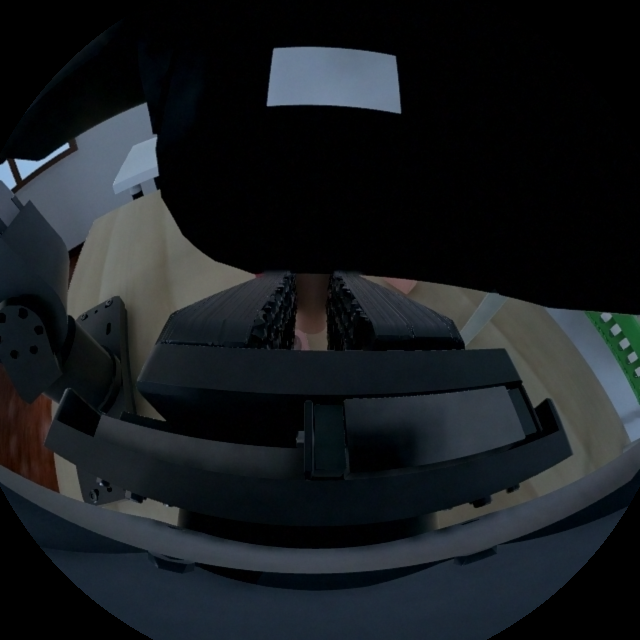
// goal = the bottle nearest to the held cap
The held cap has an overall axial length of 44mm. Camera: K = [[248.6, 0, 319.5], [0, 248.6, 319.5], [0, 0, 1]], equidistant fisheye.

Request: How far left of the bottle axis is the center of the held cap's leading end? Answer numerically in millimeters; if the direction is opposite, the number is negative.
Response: -11.1
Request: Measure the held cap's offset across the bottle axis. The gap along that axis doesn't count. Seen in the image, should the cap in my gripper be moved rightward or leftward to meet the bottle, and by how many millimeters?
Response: Leftward, 11.1 mm
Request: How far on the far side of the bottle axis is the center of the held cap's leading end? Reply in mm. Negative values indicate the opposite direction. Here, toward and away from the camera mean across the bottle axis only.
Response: -1.2
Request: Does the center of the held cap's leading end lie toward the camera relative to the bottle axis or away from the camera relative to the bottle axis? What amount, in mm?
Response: Toward, 1.2 mm
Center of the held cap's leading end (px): [311, 320]
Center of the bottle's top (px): [292, 341]
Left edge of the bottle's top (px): [283, 341]
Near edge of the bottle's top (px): [292, 348]
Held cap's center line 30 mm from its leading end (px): [312, 280]
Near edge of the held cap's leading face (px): [312, 334]
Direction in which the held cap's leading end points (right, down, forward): [-0.04, 0.58, 0.81]
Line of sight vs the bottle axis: 31.9 deg
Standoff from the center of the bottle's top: 22.1 mm
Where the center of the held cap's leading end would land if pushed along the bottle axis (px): [310, 342]
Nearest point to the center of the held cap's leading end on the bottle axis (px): [290, 319]
